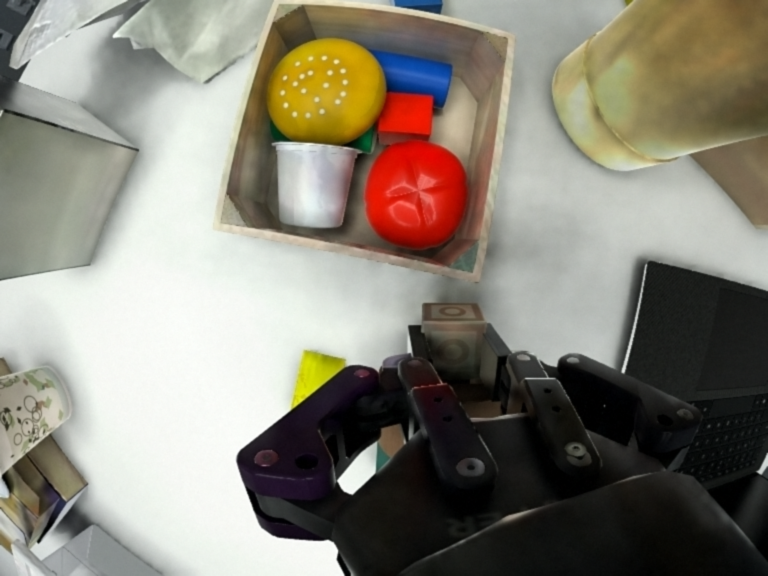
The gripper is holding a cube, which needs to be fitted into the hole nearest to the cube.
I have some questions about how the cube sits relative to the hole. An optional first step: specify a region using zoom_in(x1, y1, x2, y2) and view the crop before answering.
zoom_in(370, 290, 500, 420)
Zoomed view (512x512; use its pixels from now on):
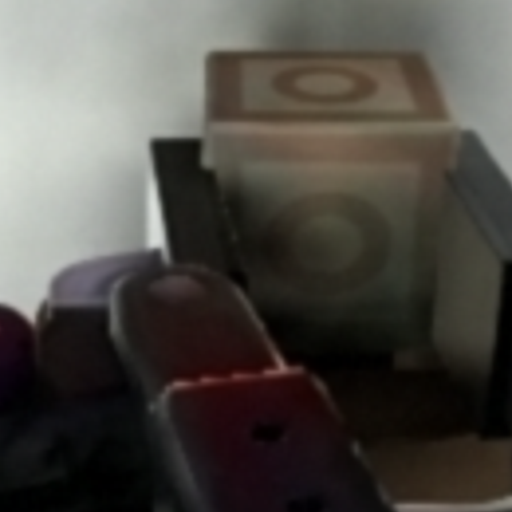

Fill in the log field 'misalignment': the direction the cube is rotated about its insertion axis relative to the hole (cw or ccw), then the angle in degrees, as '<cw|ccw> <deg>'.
cw 4

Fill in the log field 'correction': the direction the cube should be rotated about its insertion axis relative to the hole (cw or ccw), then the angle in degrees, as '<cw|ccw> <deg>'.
ccw 4

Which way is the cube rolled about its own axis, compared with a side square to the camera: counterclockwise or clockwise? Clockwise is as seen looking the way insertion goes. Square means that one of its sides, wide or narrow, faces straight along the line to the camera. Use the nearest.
Counterclockwise

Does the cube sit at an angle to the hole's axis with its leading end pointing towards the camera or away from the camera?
Away

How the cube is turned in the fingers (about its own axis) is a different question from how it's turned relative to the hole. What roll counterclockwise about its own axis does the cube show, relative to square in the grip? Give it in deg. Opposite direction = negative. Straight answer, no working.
-7
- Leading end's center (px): x=315, y=299
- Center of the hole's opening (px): x=309, y=322
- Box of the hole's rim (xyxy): [186, 280, 448, 368]
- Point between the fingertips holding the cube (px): x=309, y=208
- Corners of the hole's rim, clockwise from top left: x=186, y=280, x=401, y=284, x=448, y=368, x=198, y=366
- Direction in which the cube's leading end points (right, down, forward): [0.02, 0.97, 0.25]
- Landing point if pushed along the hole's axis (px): x=313, y=323
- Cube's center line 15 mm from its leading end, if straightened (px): x=323, y=187
